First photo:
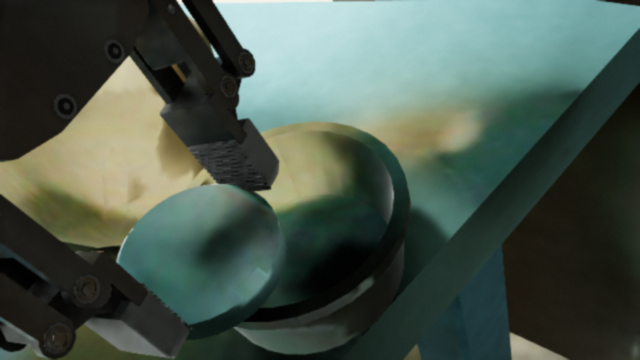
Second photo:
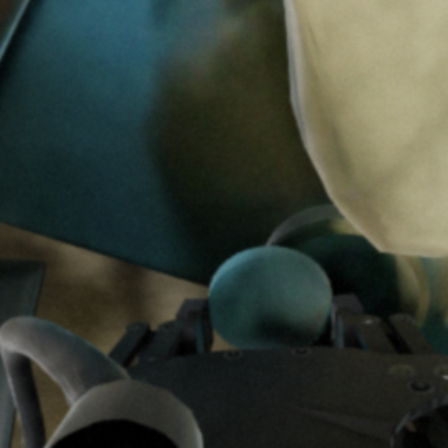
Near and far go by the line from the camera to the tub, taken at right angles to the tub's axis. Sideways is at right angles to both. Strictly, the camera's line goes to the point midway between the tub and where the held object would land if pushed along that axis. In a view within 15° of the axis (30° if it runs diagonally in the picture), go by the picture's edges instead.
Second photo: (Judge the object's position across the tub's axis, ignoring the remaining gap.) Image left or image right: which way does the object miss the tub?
Image left
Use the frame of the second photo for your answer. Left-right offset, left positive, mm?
24.5 mm
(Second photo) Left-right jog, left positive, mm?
-24.5 mm
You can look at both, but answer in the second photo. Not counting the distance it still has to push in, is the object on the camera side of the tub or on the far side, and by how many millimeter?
On the camera side, 11.4 mm.
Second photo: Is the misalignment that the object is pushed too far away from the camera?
No
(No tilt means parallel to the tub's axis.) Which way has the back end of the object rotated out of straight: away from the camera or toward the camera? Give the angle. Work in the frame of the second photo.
Away from the camera, 3°
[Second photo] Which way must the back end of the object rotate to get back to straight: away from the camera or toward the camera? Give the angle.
Toward the camera, 3°
